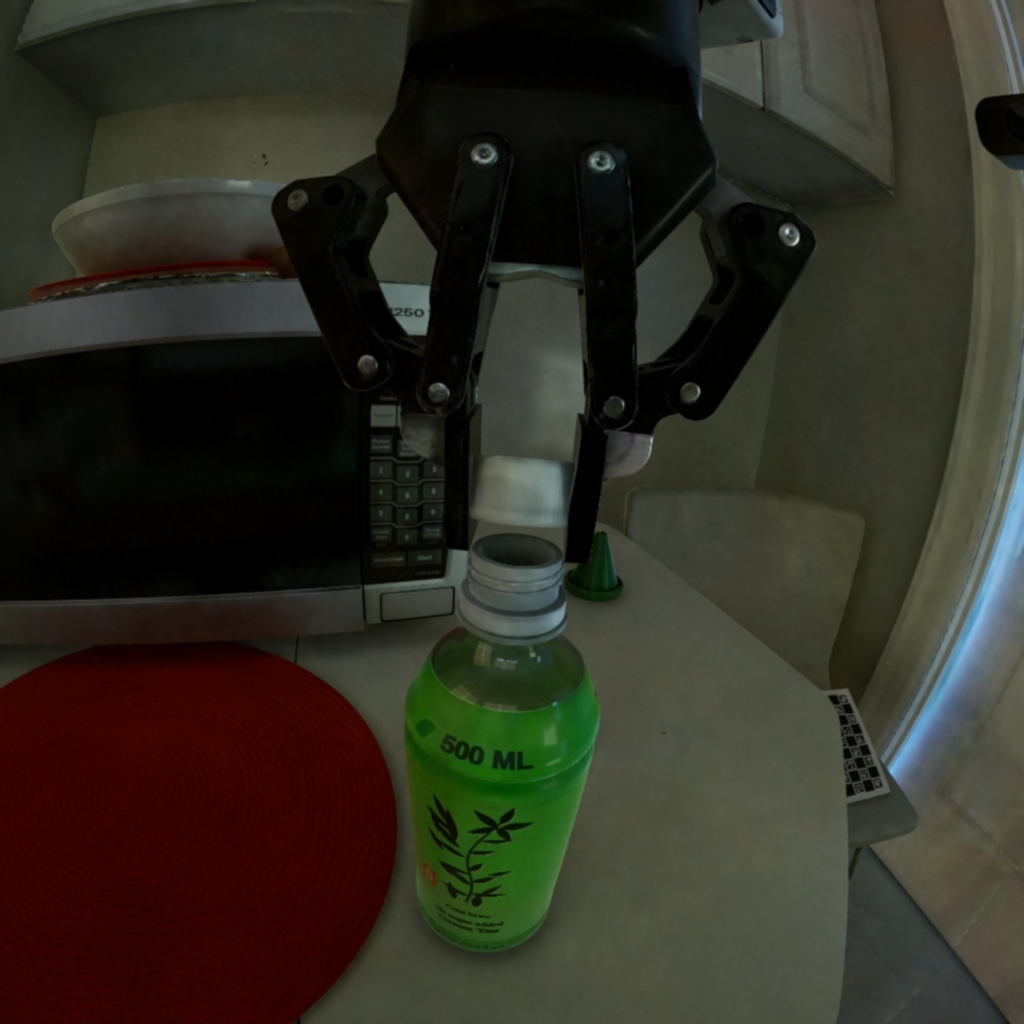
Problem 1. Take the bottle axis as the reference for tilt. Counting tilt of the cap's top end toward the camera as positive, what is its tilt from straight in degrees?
-14°

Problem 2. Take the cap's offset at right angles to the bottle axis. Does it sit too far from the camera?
Yes.

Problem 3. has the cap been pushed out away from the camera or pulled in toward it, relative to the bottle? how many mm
pushed out away from the camera, 3.7 mm
